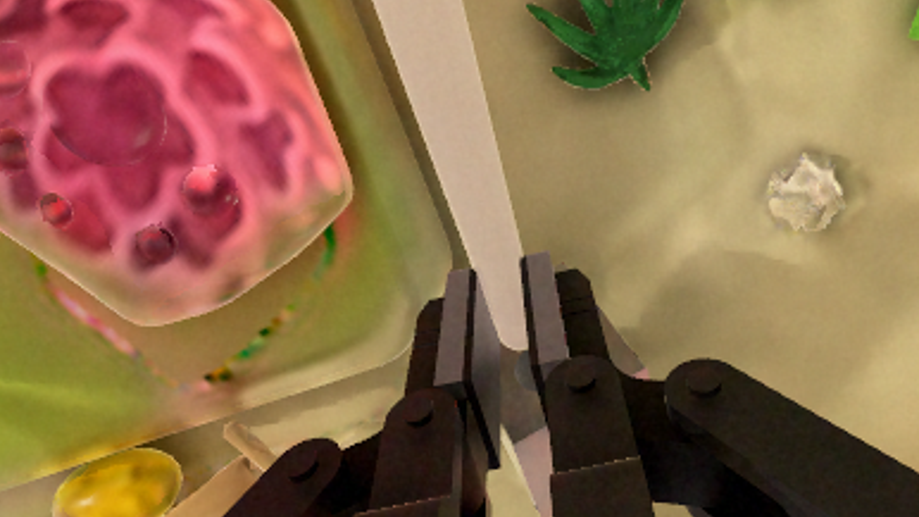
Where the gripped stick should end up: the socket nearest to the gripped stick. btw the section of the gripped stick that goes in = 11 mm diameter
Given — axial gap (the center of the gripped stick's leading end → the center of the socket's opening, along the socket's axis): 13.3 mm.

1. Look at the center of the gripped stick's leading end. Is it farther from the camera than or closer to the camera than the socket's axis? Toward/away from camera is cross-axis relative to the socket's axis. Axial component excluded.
Closer
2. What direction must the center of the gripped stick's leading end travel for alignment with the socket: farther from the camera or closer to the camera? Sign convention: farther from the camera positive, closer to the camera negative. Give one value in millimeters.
1.9
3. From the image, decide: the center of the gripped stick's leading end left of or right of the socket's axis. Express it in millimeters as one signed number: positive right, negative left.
-2.4
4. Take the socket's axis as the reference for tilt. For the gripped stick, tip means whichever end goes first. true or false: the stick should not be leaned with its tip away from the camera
false
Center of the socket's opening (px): x=541, y=367
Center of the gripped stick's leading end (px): x=524, y=344
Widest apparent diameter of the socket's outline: 55 px
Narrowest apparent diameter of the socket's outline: 47 px
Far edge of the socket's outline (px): x=534, y=345
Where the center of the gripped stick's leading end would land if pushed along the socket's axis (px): x=534, y=376
